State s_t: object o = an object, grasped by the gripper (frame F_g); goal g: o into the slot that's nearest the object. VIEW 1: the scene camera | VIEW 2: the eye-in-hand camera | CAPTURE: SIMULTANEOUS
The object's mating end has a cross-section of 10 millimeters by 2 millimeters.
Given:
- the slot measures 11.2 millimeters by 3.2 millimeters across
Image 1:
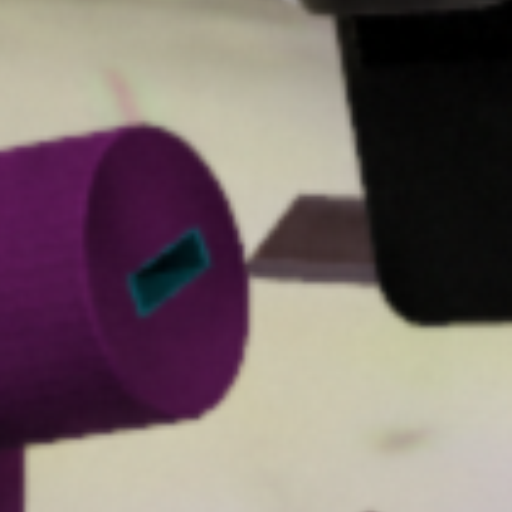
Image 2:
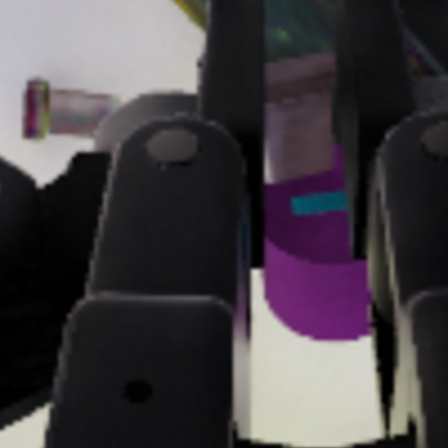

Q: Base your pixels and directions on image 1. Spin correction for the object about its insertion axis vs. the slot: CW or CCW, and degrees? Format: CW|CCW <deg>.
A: CW 14
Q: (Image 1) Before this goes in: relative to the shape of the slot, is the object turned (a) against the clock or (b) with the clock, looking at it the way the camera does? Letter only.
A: a
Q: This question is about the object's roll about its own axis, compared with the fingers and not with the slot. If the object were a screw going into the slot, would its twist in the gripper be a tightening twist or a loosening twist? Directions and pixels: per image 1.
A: It would be a loosening twist of 19 degrees.
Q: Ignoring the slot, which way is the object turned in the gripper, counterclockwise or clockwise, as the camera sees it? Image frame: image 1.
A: It's turned counterclockwise in the gripper.
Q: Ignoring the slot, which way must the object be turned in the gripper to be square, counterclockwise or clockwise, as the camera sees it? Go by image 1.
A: It must be turned clockwise in the gripper.
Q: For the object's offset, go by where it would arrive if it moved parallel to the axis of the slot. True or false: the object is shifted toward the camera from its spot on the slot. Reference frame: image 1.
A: False
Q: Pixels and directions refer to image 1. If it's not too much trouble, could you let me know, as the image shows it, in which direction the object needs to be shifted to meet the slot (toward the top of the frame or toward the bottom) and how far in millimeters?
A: Toward the bottom of the frame, 1.5 mm
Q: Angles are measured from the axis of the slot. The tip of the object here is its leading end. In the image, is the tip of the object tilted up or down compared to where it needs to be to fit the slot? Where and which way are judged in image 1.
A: up
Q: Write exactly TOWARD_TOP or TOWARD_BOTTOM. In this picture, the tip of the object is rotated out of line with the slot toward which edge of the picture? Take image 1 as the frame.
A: TOWARD_TOP
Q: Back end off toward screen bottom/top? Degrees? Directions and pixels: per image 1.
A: Toward screen bottom, 11°
